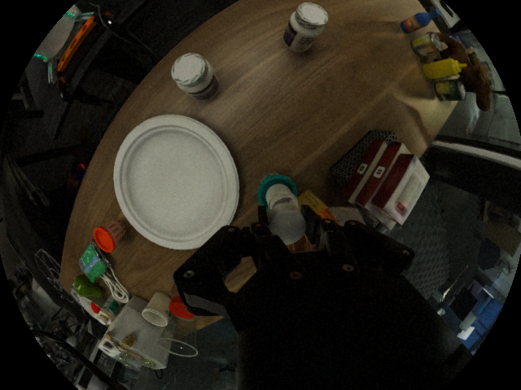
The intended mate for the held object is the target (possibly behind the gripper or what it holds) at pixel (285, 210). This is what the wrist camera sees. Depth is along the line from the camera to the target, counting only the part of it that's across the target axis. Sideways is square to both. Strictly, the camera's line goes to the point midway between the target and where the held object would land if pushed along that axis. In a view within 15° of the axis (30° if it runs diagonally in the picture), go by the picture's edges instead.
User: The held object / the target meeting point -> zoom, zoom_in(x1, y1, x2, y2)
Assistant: zoom_in(230, 160, 330, 260)
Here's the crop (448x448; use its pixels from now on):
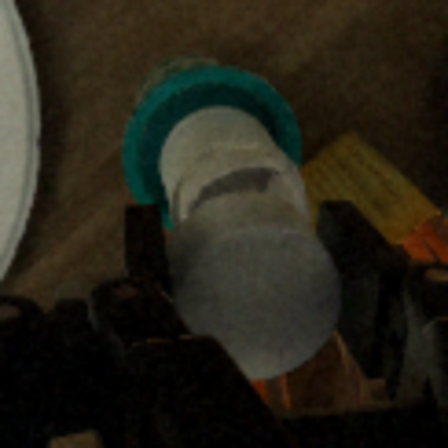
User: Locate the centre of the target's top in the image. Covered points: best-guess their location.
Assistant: [248, 226]
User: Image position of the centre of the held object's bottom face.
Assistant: [241, 265]
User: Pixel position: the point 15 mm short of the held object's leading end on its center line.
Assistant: [255, 298]
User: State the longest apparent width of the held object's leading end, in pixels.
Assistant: 158
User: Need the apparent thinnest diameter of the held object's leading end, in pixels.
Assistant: 139
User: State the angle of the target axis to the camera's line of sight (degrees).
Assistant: 26
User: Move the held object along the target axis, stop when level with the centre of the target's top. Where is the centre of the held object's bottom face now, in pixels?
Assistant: [225, 228]
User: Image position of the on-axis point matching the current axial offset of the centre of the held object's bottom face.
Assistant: [267, 262]
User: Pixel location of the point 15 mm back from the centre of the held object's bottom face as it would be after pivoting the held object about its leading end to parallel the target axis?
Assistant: [256, 298]
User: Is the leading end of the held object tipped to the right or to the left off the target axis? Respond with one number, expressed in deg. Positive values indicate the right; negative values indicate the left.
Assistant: 0
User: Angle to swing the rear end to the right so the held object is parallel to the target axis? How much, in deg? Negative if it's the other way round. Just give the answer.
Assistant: 0
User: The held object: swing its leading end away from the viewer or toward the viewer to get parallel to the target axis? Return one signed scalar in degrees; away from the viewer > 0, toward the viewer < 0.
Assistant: -1
